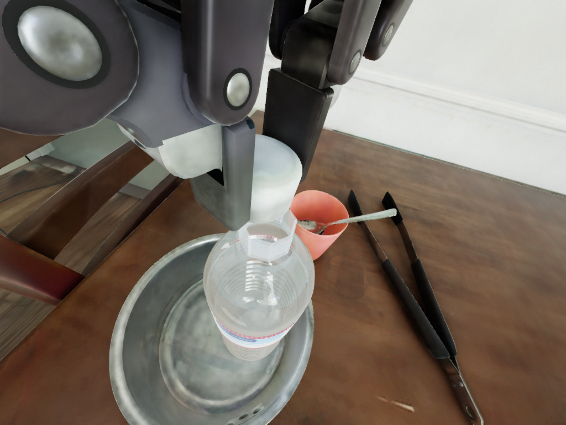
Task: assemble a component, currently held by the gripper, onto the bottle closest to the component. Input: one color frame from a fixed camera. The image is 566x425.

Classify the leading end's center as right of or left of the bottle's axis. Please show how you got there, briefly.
Leading end at (255, 192), bottle at (268, 220)
Gap along the axis ≈ 9.6 mm
Pushed straight on, it lands at (254, 208)
Its miss has a component of 16.0 px left
Scale that way ≈ 2.38 px/mm
Offset = 16.0 / 2.38 = 6.7 mm
So: Left

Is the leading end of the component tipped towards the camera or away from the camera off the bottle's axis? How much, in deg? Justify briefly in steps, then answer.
If it were straight, the component would be seen about 46° from end-on
It's seen about 43° from end-on
Its back end leans 46 - 43 = 3° towards the camera, so its leading end points away from the camera
So: Away, 3°

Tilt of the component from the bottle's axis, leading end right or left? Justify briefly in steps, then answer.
Leading end at (255, 192)
10 mm back along its center line: (258, 173)
If it were straight, that would be at (256, 171)
The difference has a component of 2.5 px right
At about 2.82 px/mm, that's 2.5 / 2.82 = 0.9 mm
Its back end leans asin(0.9 / 10) = 5° that way, so its leading end points left
So: Left

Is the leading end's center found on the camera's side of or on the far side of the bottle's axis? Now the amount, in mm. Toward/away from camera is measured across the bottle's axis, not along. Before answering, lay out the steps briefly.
Leading end at (255, 192), bottle at (268, 220)
Gap along the axis ≈ 9.6 mm
Pushed straight on, it lands at (254, 208)
Its miss has a component of 10.9 px away from the camera
Scale that way ≈ 1.8 px/mm
Offset = 10.9 / 1.8 = 6.1 mm
So: Far side, 6.1 mm

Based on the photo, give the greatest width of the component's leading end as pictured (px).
77 px

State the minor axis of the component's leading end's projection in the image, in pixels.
56 px

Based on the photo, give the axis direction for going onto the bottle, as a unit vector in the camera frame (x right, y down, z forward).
[-0.15, 0.65, 0.74]

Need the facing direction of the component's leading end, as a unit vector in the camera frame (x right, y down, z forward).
[-0.23, 0.59, 0.77]

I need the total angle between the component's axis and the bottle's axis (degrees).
6°
